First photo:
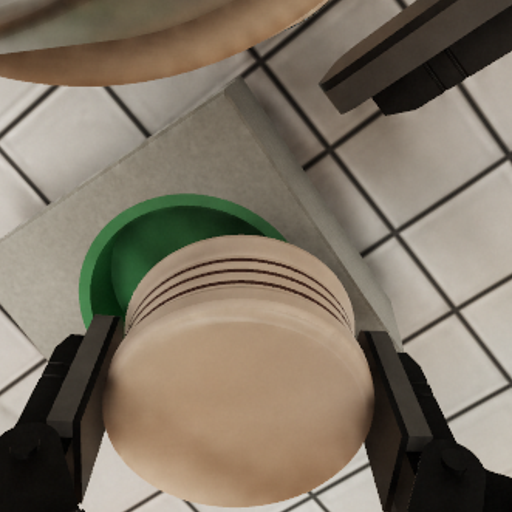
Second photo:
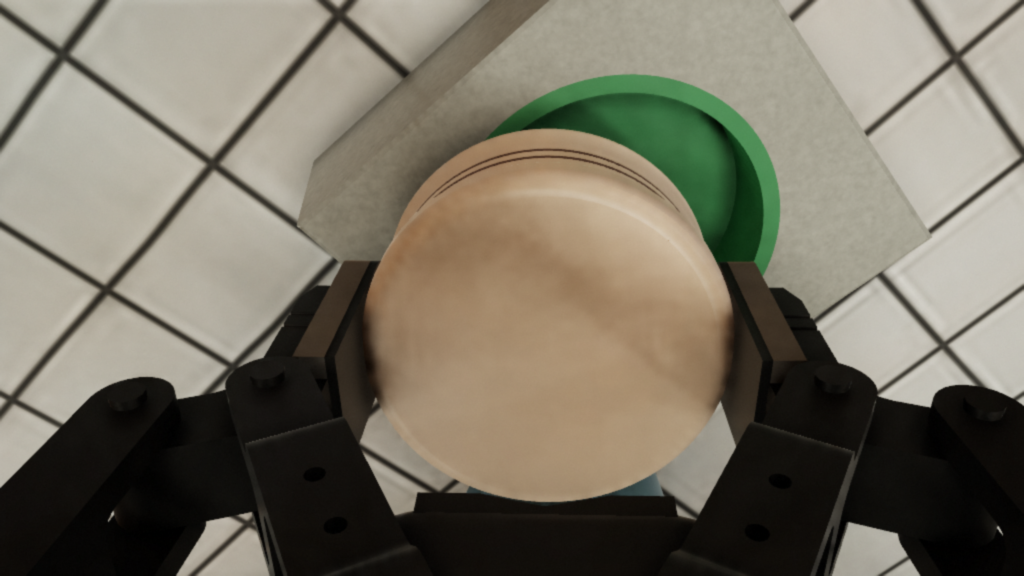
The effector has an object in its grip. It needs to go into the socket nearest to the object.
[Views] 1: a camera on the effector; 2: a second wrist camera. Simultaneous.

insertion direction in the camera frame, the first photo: [0.08, -0.26, 0.96]
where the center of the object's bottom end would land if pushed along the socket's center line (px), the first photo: (246, 308)
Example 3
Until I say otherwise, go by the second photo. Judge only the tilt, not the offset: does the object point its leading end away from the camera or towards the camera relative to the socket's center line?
away
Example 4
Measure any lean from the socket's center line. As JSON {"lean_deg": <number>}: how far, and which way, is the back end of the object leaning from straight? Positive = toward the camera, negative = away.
{"lean_deg": 9.2}
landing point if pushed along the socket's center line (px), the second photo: (539, 253)
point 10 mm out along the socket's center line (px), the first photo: (186, 323)
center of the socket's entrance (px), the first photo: (193, 306)
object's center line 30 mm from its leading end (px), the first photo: (239, 419)
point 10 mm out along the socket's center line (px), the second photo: (623, 264)
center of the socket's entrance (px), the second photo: (613, 241)
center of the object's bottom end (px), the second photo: (547, 284)
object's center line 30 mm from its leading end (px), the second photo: (546, 356)
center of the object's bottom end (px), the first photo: (240, 332)
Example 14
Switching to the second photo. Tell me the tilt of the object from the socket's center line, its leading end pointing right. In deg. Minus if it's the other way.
5.1
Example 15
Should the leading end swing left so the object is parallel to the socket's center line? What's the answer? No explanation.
yes
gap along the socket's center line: 13 mm
